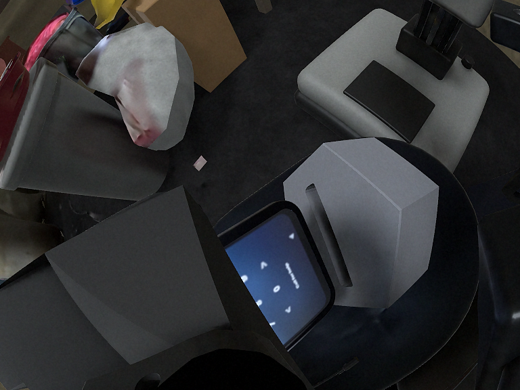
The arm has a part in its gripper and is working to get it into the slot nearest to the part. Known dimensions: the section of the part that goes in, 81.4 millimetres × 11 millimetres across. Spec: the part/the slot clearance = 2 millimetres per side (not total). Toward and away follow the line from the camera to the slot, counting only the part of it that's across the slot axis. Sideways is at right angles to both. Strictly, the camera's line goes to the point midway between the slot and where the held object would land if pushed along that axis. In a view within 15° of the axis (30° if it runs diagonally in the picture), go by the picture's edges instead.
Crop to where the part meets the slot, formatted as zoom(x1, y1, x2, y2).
zoom(220, 80, 470, 330)
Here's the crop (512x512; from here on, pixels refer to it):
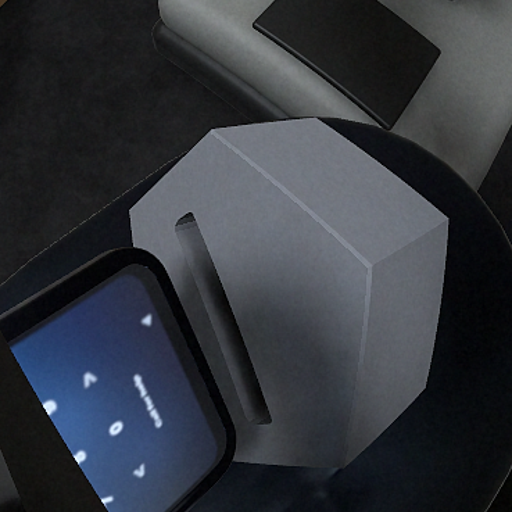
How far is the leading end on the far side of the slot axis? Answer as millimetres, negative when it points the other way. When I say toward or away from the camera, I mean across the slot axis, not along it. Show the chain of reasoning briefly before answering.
Leading end at (195, 352), slot at (223, 321)
Gap along the axis ≈ 29.8 mm
Pushed straight in, it lands at (262, 320)
Its miss has a component of 36.3 px toward the camera
Scale that way ≈ 1.76 px/mm
Offset = 36.3 / 1.76 = 20.6 mm
Final answer: -20.6
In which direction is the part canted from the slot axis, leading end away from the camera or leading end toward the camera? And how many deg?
away, 2°
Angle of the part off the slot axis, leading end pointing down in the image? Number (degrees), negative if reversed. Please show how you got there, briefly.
Leading end at (195, 352)
30 mm back along its center line: (124, 412)
If it were straight, that would be at (109, 388)
The difference has a component of 27.7 px down in the image
At about 3.59 px/mm, that's 27.7 / 3.59 = 7.7 mm
Its back end leans asin(7.7 / 30) = 15° that way, so its leading end points up in the image
Final answer: -15
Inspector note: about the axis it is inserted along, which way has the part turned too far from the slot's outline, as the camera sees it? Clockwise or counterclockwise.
clockwise
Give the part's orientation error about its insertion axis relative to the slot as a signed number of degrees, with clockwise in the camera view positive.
15°
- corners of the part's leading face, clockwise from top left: (140, 256), (161, 253), (241, 435), (219, 430)
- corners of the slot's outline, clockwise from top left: (172, 224), (191, 209), (273, 424), (248, 424)
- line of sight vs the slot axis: 53°
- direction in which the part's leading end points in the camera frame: [0.76, -0.43, 0.49]
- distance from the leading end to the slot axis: 21.4 mm
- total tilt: 15°
